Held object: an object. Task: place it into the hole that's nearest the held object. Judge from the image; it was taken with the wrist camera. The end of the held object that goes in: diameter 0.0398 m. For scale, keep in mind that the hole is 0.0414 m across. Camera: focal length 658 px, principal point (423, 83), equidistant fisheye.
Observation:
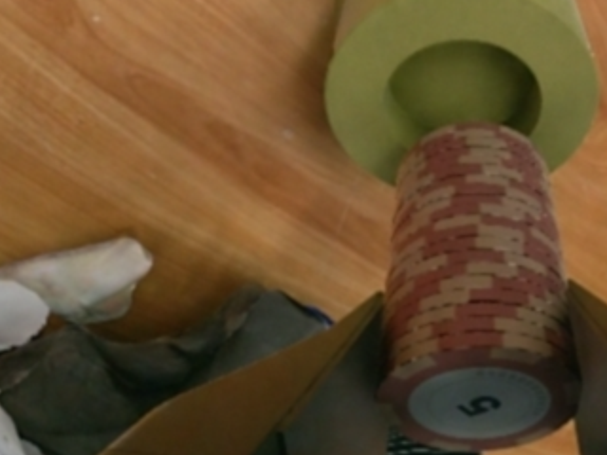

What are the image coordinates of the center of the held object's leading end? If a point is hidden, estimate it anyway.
(473, 183)
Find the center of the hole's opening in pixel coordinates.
(462, 107)
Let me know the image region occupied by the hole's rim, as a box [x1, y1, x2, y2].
[382, 39, 542, 165]
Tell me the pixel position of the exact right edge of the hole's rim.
(543, 104)
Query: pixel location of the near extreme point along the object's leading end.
(471, 121)
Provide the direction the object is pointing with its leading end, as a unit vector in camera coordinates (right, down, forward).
[0.04, -0.52, 0.86]
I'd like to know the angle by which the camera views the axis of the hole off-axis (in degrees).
39
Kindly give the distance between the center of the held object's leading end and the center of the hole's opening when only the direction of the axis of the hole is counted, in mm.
10.9
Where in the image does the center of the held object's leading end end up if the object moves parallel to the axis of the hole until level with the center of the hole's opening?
(472, 155)
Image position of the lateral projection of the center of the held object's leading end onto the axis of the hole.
(463, 135)
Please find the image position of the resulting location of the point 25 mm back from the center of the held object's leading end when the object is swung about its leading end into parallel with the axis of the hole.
(476, 259)
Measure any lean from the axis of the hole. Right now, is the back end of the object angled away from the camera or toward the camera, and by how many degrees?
Toward the camera, 6 degrees
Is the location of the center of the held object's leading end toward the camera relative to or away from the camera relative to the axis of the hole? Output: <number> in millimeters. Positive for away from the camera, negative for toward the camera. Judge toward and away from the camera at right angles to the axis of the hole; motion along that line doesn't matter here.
16.8
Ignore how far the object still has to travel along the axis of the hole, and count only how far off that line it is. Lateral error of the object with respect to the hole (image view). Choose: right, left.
Right
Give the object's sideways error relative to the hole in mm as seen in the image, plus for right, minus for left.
+2.1 mm
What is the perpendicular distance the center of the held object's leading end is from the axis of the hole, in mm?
16.9
